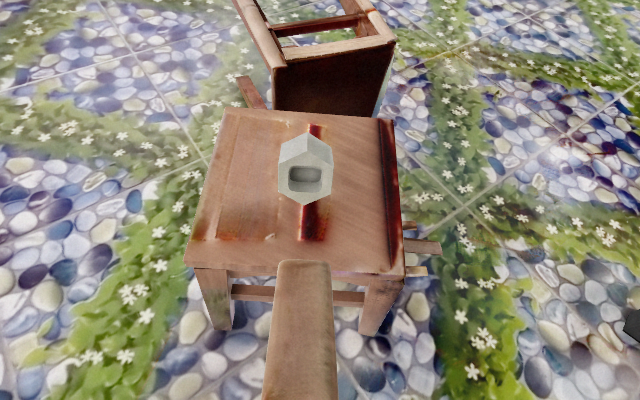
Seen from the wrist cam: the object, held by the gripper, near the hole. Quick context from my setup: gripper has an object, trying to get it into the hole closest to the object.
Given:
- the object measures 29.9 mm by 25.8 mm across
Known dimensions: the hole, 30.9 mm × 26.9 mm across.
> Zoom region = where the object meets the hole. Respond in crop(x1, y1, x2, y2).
crop(160, 20, 540, 400)
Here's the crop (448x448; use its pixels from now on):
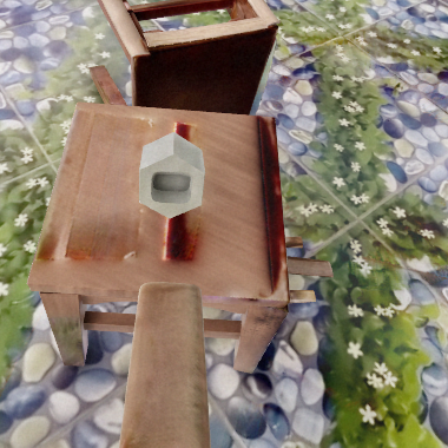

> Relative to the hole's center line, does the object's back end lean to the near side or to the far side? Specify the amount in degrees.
0°

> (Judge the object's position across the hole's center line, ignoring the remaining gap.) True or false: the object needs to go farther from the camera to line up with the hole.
True

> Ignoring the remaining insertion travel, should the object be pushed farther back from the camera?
Yes.

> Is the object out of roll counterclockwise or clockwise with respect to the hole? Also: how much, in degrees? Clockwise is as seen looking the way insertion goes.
0°
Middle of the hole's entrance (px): [171, 188]
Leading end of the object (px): [169, 298]
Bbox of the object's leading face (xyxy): [142, 279, 199, 316]
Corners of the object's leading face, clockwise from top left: [142, 279], [199, 281], [195, 316], [142, 314]
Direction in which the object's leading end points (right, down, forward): [-0.02, -0.52, 0.85]
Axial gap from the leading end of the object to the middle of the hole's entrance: 124 mm
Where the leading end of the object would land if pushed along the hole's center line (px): [171, 181]
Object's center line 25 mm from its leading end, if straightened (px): [169, 339]
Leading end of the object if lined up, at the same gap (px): [169, 306]
